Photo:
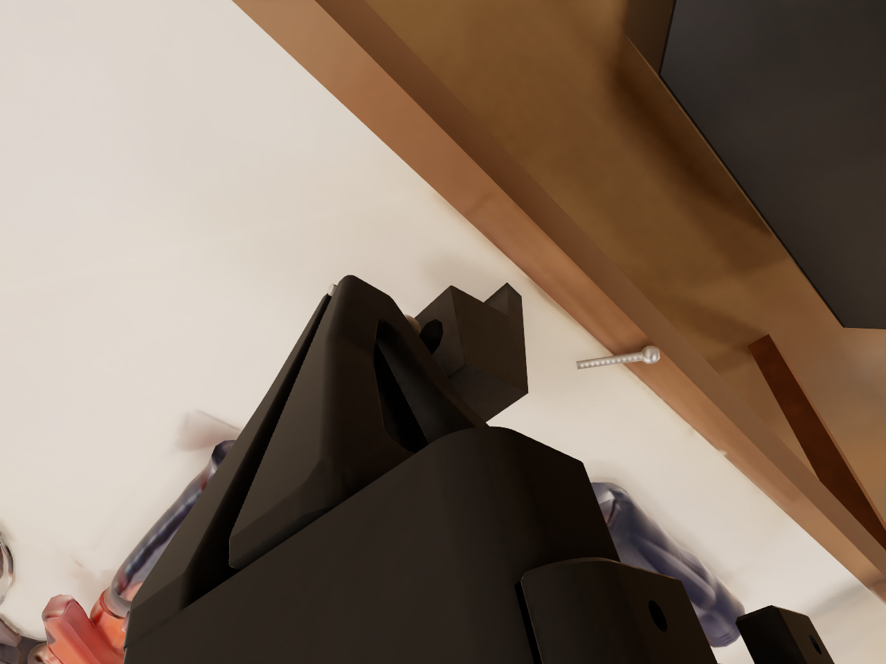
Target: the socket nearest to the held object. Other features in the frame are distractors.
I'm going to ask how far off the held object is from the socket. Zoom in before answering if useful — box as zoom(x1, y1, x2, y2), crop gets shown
zoom(380, 290, 480, 390)
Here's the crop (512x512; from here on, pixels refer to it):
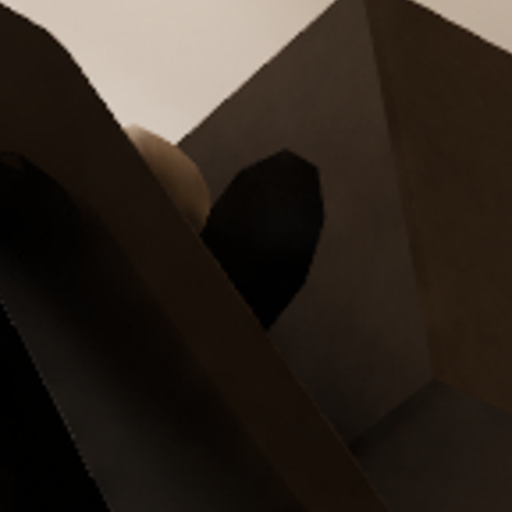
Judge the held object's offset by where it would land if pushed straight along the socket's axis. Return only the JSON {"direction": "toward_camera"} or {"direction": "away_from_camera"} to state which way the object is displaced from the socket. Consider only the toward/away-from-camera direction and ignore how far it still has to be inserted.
{"direction": "away_from_camera"}
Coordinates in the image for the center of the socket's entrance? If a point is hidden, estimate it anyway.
(251, 251)
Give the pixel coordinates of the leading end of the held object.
(186, 218)
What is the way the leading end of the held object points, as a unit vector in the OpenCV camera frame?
[0.75, 0.38, 0.55]
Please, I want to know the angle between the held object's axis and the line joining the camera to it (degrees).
59
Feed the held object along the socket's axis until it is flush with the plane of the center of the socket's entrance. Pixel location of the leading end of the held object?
(224, 236)
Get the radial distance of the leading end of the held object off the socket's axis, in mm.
2.9
